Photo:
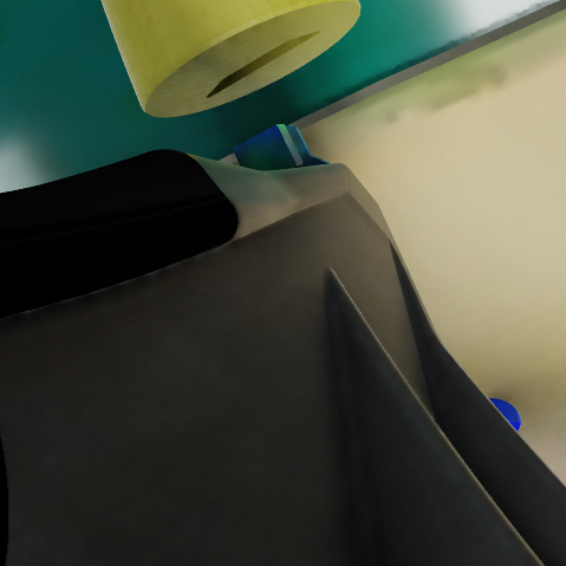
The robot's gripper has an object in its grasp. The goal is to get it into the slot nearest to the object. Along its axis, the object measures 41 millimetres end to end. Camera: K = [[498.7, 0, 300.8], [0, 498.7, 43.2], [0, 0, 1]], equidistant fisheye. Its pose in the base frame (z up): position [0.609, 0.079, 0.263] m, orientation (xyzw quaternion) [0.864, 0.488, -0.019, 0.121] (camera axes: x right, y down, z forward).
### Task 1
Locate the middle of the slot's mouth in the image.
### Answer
(255, 65)
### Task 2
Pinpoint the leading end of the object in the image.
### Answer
(258, 135)
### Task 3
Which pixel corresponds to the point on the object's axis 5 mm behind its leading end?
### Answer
(272, 162)
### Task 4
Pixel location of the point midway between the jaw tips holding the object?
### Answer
(292, 213)
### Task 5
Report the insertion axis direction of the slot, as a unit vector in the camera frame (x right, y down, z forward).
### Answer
[-0.44, -0.86, 0.24]
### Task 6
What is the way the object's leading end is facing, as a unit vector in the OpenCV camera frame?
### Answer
[-0.44, -0.87, 0.22]
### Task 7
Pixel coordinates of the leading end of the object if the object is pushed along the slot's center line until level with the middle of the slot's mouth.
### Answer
(235, 85)
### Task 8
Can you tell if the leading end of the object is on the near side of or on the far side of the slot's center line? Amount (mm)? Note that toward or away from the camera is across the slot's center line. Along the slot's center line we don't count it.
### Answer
Far side, 6.6 mm
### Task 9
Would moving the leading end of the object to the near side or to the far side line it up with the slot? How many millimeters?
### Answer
Near side, 6.6 mm
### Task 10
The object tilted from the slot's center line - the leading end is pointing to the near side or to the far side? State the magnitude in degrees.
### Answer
Near side, 1°
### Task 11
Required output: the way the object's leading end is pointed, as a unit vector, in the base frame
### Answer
[-0.95, 0.01, -0.31]
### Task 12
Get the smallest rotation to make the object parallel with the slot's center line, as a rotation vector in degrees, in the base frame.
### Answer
[0, -1, 0]
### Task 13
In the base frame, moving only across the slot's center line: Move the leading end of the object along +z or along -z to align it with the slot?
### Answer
+z
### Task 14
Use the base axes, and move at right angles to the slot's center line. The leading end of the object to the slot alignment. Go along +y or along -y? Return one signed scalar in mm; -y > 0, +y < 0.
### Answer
-6.5
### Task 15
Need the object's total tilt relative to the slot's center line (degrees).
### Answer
1°
